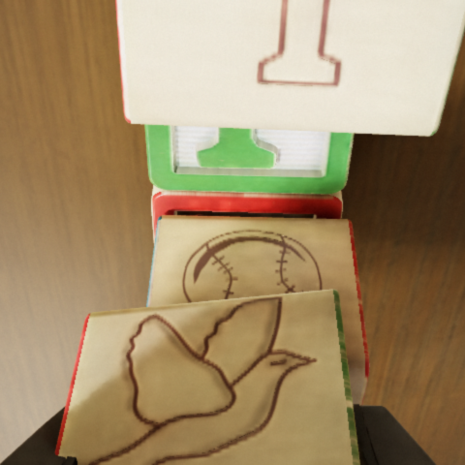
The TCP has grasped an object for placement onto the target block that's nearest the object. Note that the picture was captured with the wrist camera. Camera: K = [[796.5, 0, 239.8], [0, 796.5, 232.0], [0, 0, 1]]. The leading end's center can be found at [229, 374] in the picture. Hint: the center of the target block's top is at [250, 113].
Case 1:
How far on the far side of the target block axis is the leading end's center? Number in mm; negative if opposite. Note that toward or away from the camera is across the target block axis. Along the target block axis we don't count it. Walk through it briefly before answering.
Leading end at [229, 374], target block at [250, 113]
Gap along the axis ≈ 30.5 mm
Pushed straight on, it lands at [233, 215]
Its miss has a component of 101.7 px to the far side
Scale that way ≈ 5.19 px/mm
Offset = 101.7 / 5.19 = 19.6 mm
=> 19.6
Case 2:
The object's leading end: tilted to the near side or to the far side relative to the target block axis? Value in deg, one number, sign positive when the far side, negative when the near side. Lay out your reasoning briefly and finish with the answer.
If it were straight, the object would be seen about 54° from end-on
It's seen about 49° from end-on
Its back end leans 54 - 49 = 5° to the near side, so its leading end points to the far side
=> 5
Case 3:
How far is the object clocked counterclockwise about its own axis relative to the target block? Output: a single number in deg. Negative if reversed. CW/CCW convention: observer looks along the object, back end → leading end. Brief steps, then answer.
Across its leading end, its midline runs from [116, 384] to [345, 364]
Matched to the target block, that would run from [113, 372] to [344, 377]
So it's rolled about 10° counterclockwise
=> 10
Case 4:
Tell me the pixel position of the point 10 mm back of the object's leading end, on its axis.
[227, 438]
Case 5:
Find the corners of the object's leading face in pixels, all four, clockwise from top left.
[87, 305], [337, 280], [351, 434], [141, 451]
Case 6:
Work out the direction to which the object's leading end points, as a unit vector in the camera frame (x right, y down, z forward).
[0.01, -0.63, 0.77]
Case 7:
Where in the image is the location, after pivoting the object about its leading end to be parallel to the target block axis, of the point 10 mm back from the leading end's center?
[227, 442]
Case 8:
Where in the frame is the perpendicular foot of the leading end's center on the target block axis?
[249, 272]
